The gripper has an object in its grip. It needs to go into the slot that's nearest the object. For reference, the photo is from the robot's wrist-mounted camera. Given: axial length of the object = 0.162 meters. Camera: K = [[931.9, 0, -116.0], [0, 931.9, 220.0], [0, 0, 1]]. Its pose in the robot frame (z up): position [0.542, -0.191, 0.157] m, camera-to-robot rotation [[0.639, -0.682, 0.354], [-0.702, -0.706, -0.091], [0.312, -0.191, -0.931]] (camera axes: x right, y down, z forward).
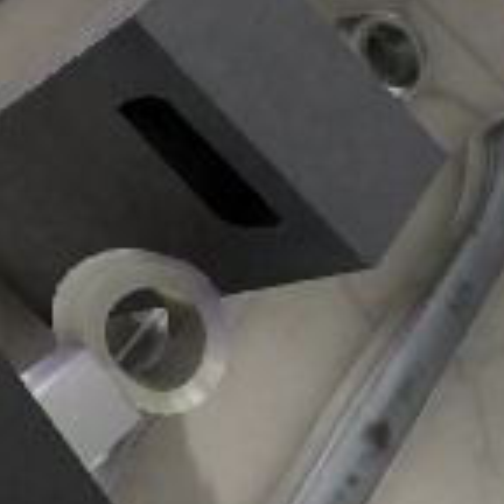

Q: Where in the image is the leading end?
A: (202, 282)
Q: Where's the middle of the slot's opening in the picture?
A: (196, 164)
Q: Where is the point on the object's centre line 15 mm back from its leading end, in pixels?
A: (123, 347)
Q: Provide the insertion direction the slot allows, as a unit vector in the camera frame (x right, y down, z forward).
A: [0.64, -0.68, 0.35]
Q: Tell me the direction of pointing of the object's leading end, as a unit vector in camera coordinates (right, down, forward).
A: [0.79, -0.58, 0.19]
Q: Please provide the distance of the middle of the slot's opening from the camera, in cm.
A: 13.2 cm
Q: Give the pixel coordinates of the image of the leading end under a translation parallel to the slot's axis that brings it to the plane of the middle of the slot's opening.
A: (226, 249)
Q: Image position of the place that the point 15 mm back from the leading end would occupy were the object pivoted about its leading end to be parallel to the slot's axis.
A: (145, 360)
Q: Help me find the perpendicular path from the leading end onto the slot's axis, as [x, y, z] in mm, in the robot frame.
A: [0.0, 14.4, 8.6]
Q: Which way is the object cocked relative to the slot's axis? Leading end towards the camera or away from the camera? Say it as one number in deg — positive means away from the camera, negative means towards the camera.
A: -6.4
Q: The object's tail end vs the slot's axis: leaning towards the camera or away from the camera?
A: Away
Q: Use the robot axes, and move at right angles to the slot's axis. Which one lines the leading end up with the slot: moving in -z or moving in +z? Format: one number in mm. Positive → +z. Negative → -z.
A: +9
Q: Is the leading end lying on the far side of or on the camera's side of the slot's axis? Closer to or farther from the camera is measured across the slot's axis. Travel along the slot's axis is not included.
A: Far side
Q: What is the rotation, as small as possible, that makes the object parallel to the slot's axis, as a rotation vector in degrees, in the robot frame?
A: [0, 11, 9]
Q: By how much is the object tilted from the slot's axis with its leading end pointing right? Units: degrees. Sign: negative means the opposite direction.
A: +12.5
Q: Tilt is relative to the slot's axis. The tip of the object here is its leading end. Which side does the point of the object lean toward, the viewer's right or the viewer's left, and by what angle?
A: The viewer's right, 12.5°
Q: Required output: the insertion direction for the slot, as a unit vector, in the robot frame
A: [1.00, 0.00, 0.00]
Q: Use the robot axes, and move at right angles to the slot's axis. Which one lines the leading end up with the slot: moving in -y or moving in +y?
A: +y
